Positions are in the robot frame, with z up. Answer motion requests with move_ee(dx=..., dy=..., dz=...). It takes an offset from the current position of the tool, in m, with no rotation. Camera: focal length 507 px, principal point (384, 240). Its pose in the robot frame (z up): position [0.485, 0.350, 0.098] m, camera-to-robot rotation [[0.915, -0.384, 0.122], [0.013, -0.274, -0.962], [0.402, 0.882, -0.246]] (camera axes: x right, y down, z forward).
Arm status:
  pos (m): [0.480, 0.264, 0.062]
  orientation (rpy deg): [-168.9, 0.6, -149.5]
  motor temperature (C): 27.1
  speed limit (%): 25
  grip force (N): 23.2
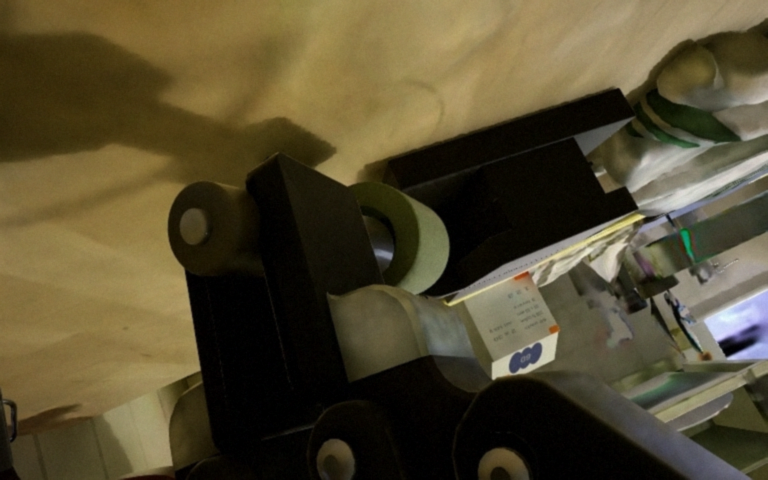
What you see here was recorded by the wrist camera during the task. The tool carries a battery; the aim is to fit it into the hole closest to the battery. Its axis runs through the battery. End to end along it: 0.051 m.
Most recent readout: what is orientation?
[-168.9, 0.6, -149.5]
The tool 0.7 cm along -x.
move_ee(dx=-0.007, dy=0.000, dz=0.000)
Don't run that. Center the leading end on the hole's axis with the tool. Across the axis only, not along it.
move_ee(dx=-0.001, dy=-0.001, dz=-0.003)
